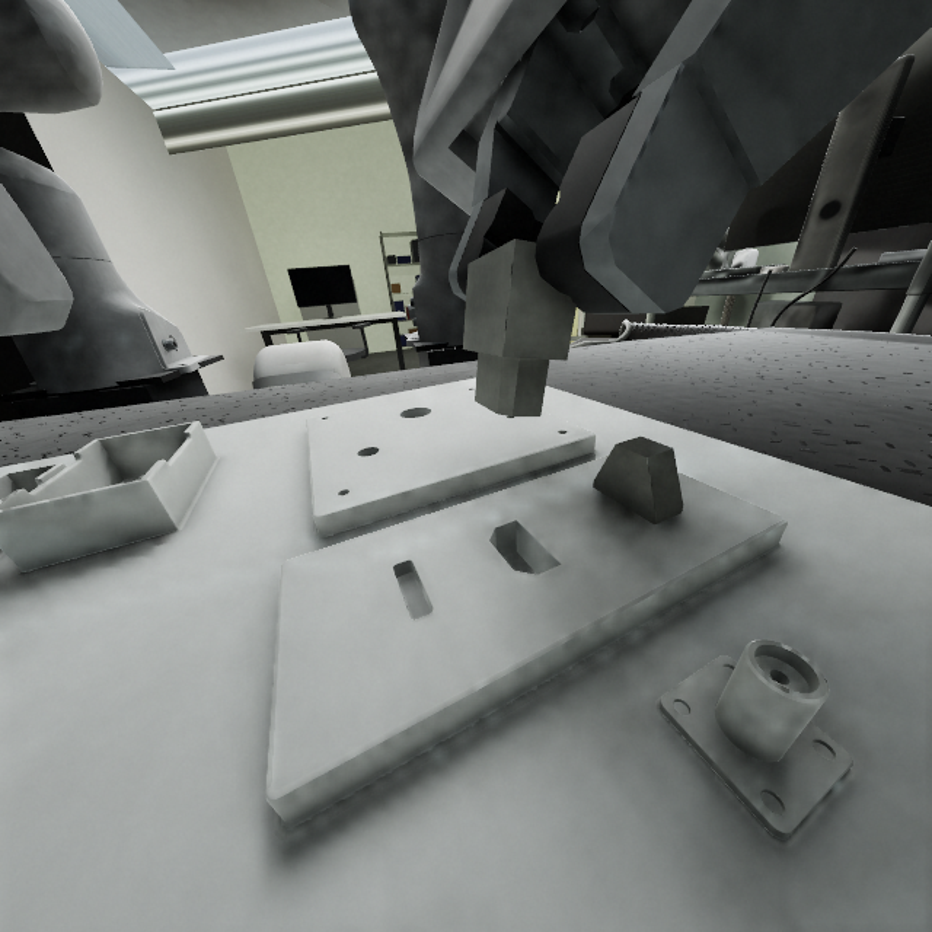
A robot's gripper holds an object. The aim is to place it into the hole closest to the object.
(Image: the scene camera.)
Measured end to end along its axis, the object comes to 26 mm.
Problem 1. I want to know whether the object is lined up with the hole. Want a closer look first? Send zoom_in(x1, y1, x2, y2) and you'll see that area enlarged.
zoom_in(270, 240, 700, 670)
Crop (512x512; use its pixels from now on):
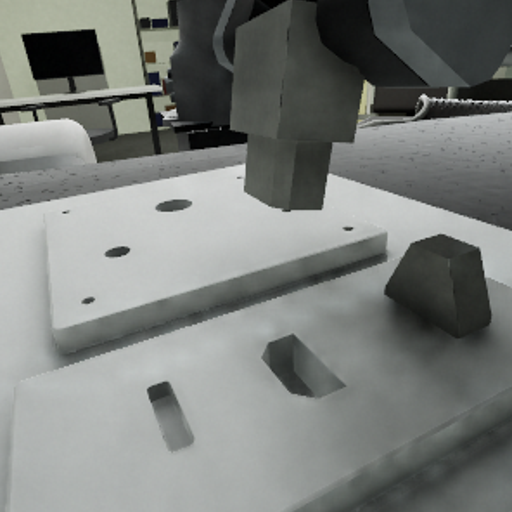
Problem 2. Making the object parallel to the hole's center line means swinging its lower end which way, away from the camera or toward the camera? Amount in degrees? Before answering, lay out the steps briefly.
If it were straight, the object would be seen about 72° from end-on
It's seen about 79° from end-on
Its back end leans 79 - 72 = 7° away from the camera, so its lower end points toward the camera
=> away, 7°
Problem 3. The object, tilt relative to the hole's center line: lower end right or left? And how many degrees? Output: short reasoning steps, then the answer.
Lower end at (277, 198)
20 mm back along its center line: (292, 69)
If it were straight, that would be at (273, 68)
The difference has a component of 18.3 px right
At about 6.69 px/mm, that's 18.3 / 6.69 = 2.7 mm
Its back end leans asin(2.7 / 20) = 8° that way, so its lower end points left
=> left, 8°
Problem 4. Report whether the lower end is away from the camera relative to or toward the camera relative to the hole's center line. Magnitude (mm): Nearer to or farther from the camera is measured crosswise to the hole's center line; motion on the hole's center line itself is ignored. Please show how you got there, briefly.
Lower end at (277, 198), hole at (296, 365)
Gap along the axis ≈ 34.0 mm
Pushed straight in, it lands at (282, 353)
Its miss has a component of 11.1 px away from the camera
Scale that way ≈ 3.24 px/mm
Offset = 11.1 / 3.24 = 3.4 mm
=> away, 3.4 mm
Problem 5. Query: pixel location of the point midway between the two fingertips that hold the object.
(304, 80)
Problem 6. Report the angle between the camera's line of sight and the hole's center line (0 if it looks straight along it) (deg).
48°
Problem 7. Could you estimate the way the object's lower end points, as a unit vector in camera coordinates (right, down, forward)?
[-0.07, 0.93, 0.36]
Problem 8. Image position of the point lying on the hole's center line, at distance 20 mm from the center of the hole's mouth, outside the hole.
(295, 279)
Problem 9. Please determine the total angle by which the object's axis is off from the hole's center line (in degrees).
11°
